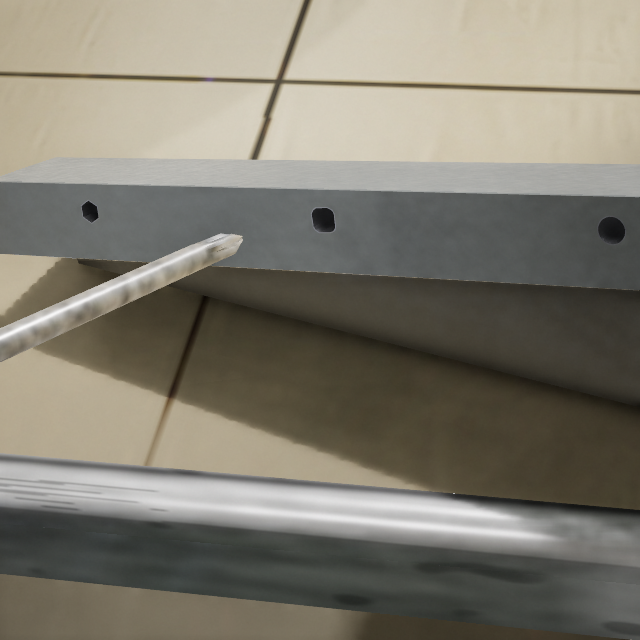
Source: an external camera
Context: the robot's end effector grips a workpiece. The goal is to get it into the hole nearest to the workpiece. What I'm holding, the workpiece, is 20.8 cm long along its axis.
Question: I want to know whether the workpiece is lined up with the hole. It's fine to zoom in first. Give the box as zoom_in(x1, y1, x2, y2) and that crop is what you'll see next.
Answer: zoom_in(130, 70, 360, 300)
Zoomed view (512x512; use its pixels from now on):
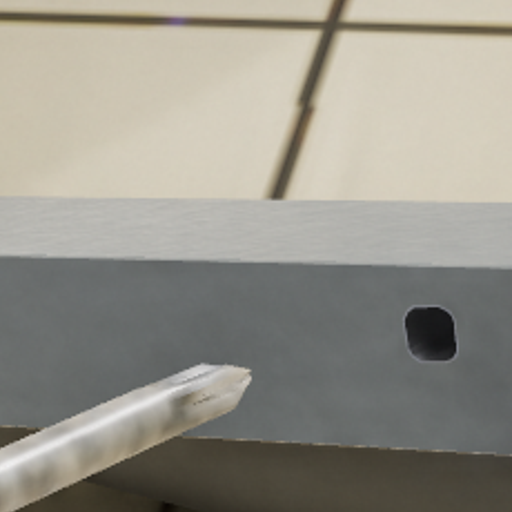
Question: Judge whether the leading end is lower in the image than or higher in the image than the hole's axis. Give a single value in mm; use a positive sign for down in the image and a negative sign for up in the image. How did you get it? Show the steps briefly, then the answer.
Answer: Leading end at (246, 374), hole at (431, 334)
Gap along the axis ≈ 31.7 mm
Pushed straight in, it lands at (412, 295)
Its miss has a component of 42.9 px up in the image
Scale that way ≈ 9.43 px/mm
Offset = 42.9 / 9.43 = 4.5 mm
=> -4.5
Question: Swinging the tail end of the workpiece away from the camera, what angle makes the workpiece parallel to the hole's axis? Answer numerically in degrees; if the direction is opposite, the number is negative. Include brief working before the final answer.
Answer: If it were straight, the workpiece would be seen about 38° from end-on
It's seen about 37° from end-on
Its tail end leans 38 - 37 = 1° towards the camera, so its leading end points away from the camera
=> 1
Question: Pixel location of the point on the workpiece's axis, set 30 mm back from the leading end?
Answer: (64, 455)
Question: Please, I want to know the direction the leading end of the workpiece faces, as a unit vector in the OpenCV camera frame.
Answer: [0.51, -0.29, 0.81]
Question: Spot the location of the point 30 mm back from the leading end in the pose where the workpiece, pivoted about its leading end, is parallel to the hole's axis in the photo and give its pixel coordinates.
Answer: (63, 461)
